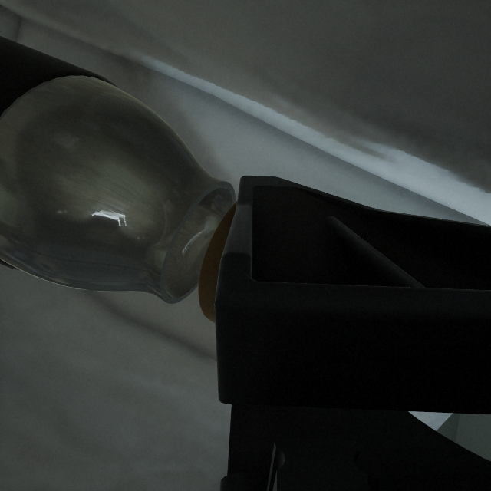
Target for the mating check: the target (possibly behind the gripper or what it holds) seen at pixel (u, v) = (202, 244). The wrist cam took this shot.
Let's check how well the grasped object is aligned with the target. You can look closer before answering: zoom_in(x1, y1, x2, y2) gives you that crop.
zoom_in(70, 130, 330, 390)
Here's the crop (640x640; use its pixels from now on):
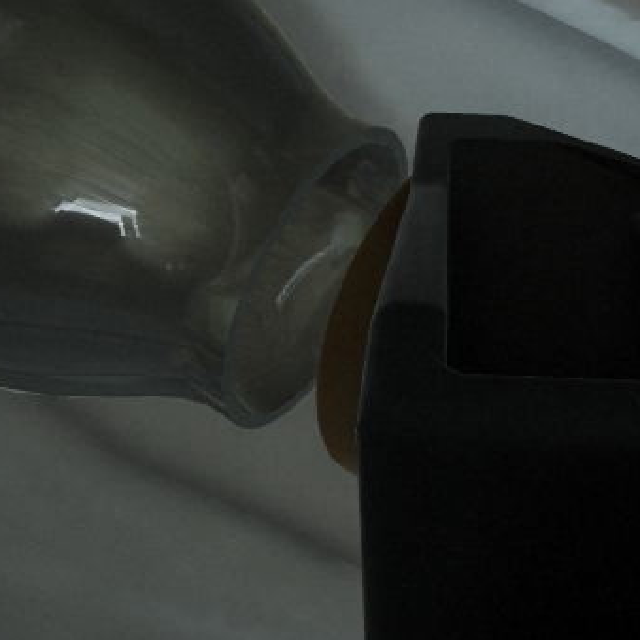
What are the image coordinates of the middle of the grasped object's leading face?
(427,308)
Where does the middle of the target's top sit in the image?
(325,281)
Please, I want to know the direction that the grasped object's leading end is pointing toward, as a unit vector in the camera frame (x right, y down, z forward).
[-0.82, -0.36, 0.44]
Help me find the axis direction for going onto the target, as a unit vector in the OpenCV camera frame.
[-0.87, -0.43, 0.25]
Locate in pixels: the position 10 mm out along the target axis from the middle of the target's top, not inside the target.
(394,316)
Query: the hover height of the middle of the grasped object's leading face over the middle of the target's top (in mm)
9
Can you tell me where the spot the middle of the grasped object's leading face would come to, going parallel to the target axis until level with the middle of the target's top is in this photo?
(376,282)
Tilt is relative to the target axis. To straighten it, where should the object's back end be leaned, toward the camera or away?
It should be leaned away from the camera.
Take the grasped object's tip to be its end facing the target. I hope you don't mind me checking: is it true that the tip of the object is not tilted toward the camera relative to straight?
Yes
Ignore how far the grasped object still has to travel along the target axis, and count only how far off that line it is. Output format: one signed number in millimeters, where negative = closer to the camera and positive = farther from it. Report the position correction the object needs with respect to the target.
-19
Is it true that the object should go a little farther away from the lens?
No
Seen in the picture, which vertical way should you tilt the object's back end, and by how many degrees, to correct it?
Down, 2.0°
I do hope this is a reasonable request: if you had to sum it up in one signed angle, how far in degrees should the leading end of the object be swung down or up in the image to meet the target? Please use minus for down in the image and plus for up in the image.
+2.0°
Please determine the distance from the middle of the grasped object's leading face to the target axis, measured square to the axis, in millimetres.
19
